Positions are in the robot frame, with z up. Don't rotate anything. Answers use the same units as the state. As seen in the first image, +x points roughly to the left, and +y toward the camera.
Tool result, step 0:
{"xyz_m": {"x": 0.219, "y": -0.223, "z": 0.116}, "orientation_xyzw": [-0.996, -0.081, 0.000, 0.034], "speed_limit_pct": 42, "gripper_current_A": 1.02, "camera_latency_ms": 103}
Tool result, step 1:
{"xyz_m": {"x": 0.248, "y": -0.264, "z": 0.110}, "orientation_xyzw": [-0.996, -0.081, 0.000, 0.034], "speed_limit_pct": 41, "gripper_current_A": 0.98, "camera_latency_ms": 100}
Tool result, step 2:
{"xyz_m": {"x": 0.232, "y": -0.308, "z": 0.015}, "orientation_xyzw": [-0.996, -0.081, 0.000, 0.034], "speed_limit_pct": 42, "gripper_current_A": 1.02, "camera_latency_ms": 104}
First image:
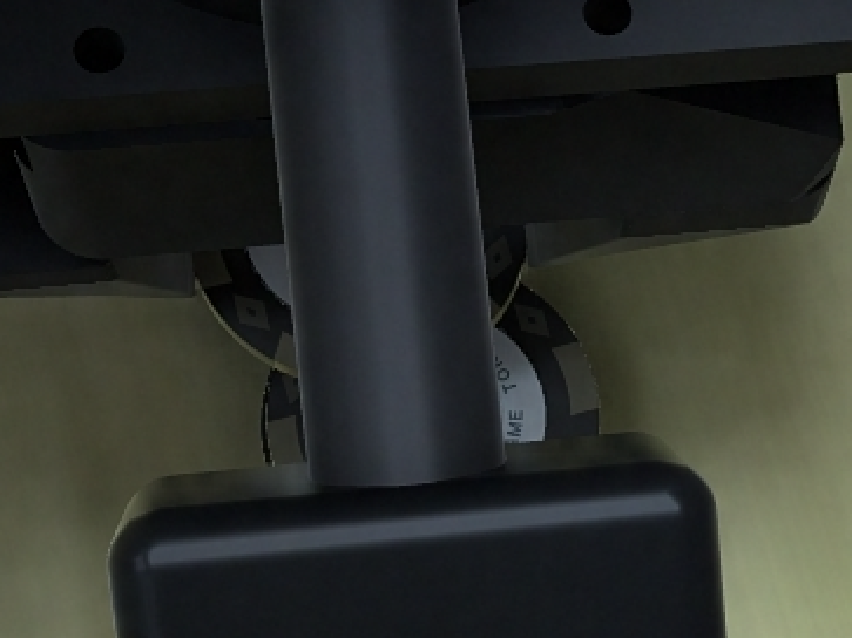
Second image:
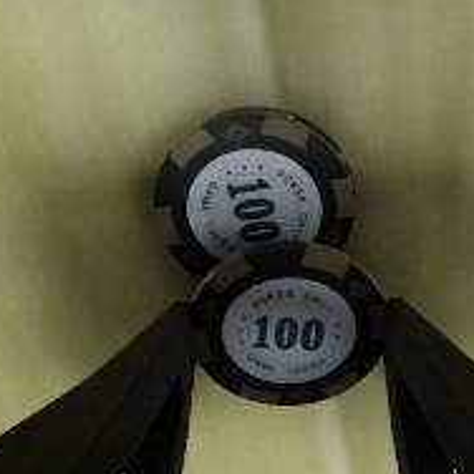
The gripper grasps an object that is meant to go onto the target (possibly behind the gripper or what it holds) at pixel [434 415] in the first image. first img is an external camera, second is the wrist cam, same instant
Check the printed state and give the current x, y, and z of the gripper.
{"x": 0.232, "y": -0.308, "z": 0.015}
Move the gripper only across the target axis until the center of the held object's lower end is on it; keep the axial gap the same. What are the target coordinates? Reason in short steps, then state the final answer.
Now at {"x": 0.232, "y": -0.308, "z": 0.015}
Move by {"x": -0.010, "y": 0.020, "z": 0.000}
x: 0.232 - 0.010 = 0.222
y: -0.308 + 0.020 = -0.288
z: 0.015 + 0.000 = 0.015
=> {"x": 0.222, "y": -0.288, "z": 0.015}
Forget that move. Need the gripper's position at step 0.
{"x": 0.219, "y": -0.223, "z": 0.116}
